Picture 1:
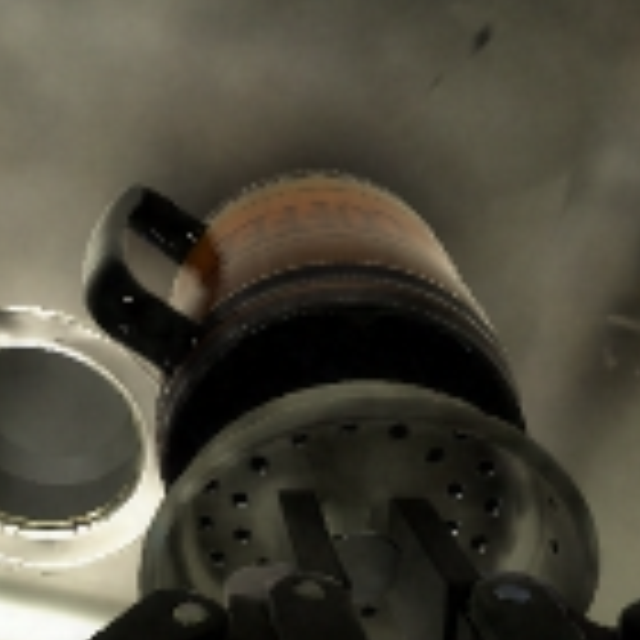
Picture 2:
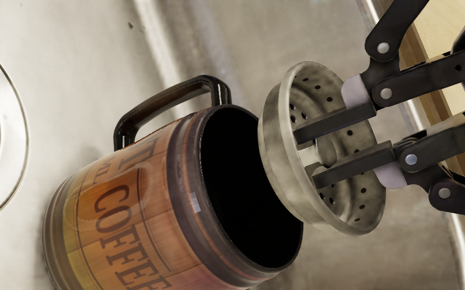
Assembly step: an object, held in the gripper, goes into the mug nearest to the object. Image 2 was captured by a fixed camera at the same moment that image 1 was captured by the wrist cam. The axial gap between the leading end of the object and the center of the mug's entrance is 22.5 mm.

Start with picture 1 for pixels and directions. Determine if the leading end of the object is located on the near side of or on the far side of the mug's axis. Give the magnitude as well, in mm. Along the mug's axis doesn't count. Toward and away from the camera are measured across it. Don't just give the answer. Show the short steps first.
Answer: Picture 1: leading end at (345, 511), mug at (342, 473)
Picture 2: leading end at (297, 160), mug at (255, 185)
Let g be the gap along the axis, d the offset away from picture 1's camera, and s the offset to the right in picture 1
s ≈ -1.0 mm
In picture 1 it looks 7.7 mm out along the axis: 0.57 g + 0.82 d = 7.7
In picture 2 it looks 22.2 mm out along the axis: 0.87 g - 0.46 d + 0.19 s = 22.2
Solving: g = 22.4 mm, d = -6.2 mm
Final answer: 6.2 mm to the near side
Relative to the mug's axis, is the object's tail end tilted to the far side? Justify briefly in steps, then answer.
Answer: If it were straight, the object would be seen about 37° from end-on
It's seen about 41° from end-on
Its tail end leans 41 - 37 = 4° to the far side, so its leading end points to the near side
Final answer: yes
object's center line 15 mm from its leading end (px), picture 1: (356, 563)
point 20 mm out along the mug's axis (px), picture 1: (353, 527)
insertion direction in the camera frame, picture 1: [0.07, -0.46, 0.89]
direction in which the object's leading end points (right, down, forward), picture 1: [0.05, -0.52, 0.85]
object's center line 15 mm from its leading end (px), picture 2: (324, 150)
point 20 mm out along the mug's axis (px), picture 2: (290, 170)
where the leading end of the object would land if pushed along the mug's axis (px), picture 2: (258, 176)
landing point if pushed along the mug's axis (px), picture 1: (333, 452)
